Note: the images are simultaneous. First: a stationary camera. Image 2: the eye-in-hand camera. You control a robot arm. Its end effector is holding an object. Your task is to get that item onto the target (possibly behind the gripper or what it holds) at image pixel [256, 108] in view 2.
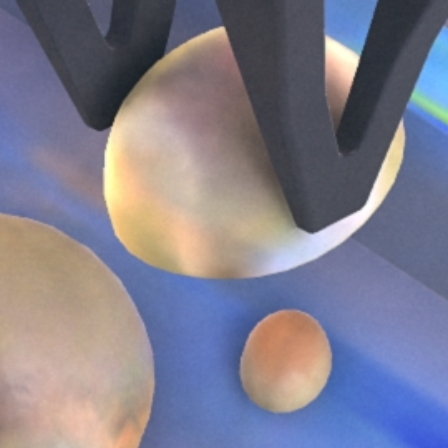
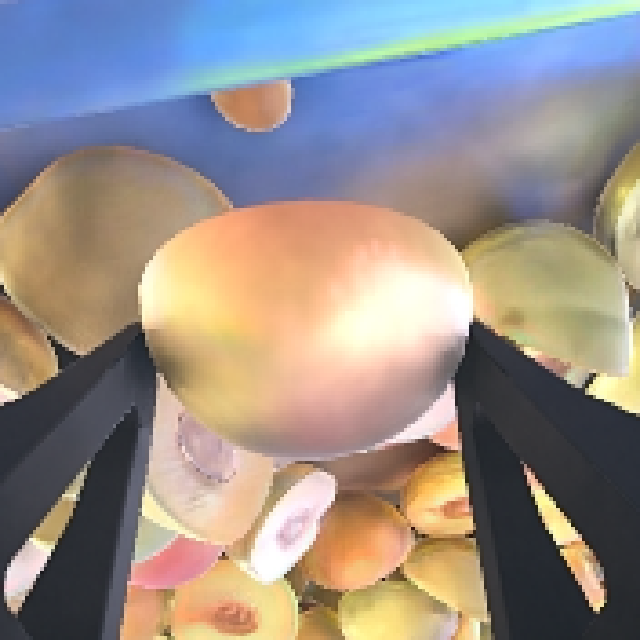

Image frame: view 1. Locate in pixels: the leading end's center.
[256, 170]

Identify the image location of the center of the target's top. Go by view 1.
[285, 337]

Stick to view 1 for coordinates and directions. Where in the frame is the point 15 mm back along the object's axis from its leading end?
[234, 111]

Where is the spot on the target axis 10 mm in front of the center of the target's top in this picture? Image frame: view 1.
[284, 305]

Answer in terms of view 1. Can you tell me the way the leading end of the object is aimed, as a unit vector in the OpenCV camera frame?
[0.24, 0.65, 0.72]

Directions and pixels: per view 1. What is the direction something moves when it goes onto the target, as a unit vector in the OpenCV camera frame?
[0.01, 0.59, 0.80]

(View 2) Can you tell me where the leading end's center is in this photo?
[307, 306]

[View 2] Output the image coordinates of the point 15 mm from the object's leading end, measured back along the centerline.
[308, 385]

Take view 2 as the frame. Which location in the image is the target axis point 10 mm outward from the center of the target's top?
[265, 135]

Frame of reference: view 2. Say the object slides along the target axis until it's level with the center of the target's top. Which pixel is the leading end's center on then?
[248, 127]

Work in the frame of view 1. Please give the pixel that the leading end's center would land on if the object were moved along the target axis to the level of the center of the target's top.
[260, 345]

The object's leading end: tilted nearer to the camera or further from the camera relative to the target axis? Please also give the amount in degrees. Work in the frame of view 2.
2 degrees nearer

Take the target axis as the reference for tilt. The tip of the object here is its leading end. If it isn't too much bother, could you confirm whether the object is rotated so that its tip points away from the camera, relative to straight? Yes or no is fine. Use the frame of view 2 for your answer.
No

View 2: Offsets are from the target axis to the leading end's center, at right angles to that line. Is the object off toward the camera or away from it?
away

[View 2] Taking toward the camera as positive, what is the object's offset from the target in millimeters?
-4.1 mm

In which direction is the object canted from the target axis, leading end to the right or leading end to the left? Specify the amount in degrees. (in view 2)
15 degrees right

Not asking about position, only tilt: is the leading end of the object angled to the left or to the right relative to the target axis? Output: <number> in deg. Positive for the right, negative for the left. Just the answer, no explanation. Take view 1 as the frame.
14

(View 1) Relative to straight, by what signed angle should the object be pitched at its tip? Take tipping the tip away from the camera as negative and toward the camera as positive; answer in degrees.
-6°

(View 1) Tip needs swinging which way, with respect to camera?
Away from the camera.
